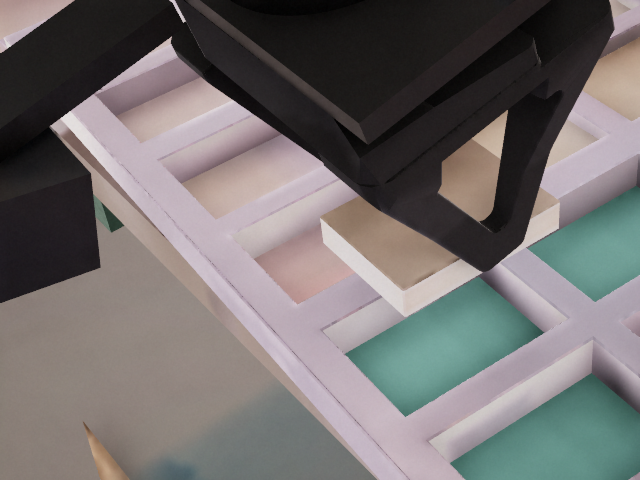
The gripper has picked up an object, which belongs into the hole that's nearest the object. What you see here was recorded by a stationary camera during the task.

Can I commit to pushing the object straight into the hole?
Not yet. Shift the object 0.0082 m closer to the camera. Then guide it straight in.

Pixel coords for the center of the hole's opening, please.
[443, 324]

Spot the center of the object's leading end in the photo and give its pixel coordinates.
[440, 236]

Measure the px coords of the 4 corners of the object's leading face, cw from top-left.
[322, 243], [470, 163], [559, 228], [405, 318]

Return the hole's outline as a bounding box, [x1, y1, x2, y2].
[321, 242, 569, 418]

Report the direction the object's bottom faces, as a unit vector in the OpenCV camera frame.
[0.10, 0.74, 0.66]

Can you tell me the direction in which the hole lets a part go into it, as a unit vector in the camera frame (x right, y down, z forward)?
[0.12, 0.73, 0.67]

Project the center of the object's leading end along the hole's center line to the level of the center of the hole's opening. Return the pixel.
[445, 303]
